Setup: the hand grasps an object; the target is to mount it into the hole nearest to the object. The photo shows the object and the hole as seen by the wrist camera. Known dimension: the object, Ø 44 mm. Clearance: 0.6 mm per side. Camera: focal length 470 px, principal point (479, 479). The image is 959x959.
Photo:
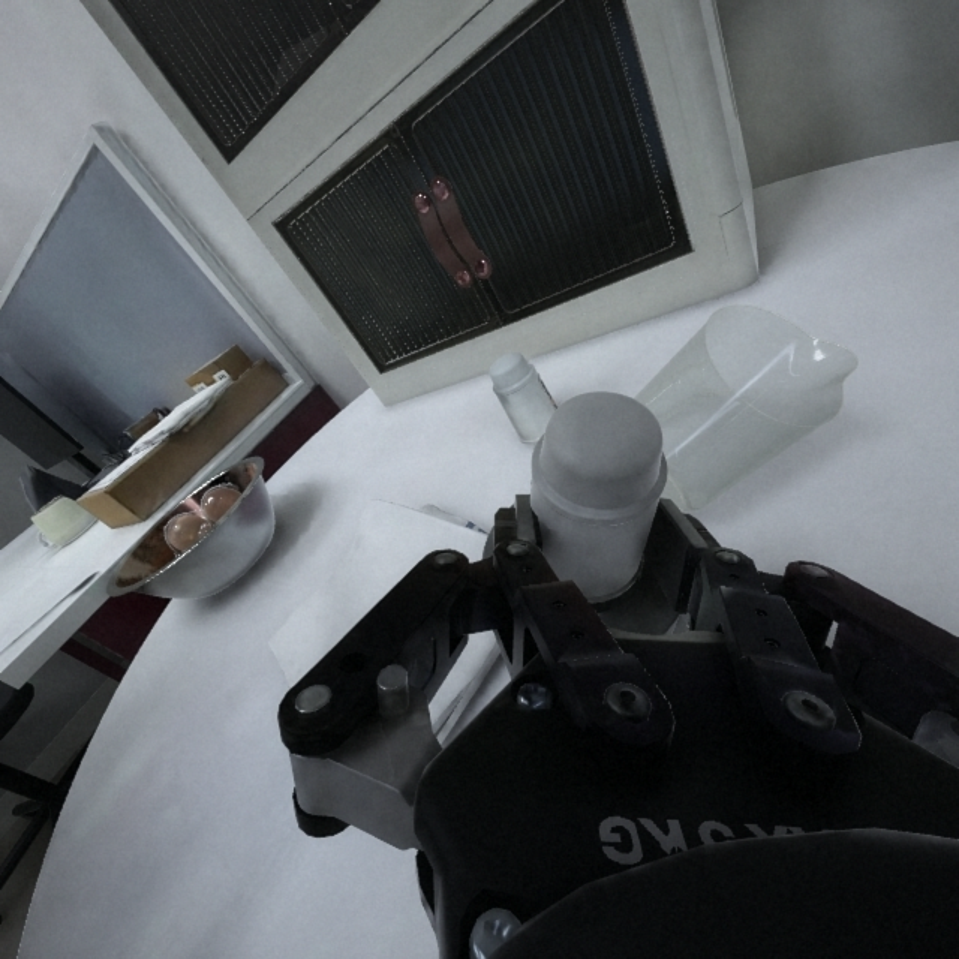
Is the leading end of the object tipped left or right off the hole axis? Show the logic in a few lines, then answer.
Leading end at (582, 548)
50 mm back along its center line: (598, 470)
If it were straight, that would be at (585, 459)
The difference has a component of 12.9 px right
At about 3.48 px/mm, that's 12.9 / 3.48 = 3.7 mm
Its tail end leans asin(3.7 / 50) = 4° that way, so its leading end points left
Answer: left
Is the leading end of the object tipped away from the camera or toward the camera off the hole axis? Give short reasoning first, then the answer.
Leading end at (582, 548)
50 mm back along its center line: (598, 470)
If it were straight, that would be at (585, 459)
The difference has a component of 10.8 px toward the camera
At about 2.52 px/mm, that's 10.8 / 2.52 = 4.3 mm
Its tail end leans asin(4.3 / 50) = 5° that way, so its leading end points away from the camera
Answer: away
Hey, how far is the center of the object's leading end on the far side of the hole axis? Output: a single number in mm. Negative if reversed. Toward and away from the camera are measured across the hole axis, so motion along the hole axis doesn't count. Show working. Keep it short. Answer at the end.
Leading end at (582, 548), hole at (580, 558)
Gap along the axis ≈ 6.2 mm
Pushed straight in, it lands at (582, 556)
Its miss has a component of 2.2 px away from the camera
Scale that way ≈ 2.24 px/mm
Offset = 2.2 / 2.24 = 1.0 mm
Answer: 1.0
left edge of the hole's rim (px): (522, 555)
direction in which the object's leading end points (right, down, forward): [0.09, 0.57, 0.82]
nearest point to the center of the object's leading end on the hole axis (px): (581, 550)
